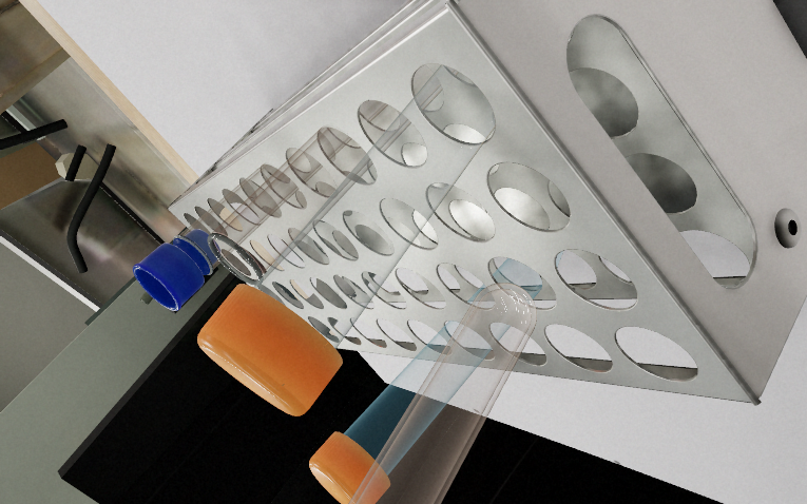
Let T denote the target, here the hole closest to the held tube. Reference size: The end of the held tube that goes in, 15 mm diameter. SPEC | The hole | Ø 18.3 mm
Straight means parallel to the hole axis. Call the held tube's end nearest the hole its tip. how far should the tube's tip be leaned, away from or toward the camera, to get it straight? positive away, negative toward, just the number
-7.7°
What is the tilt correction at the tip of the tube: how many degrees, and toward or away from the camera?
7.7° toward the camera
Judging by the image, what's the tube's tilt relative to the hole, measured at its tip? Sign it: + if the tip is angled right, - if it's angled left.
-3.2°
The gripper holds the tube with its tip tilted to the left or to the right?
The tip is tilted to the left.
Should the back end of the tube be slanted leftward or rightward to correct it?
It should be slanted leftward.
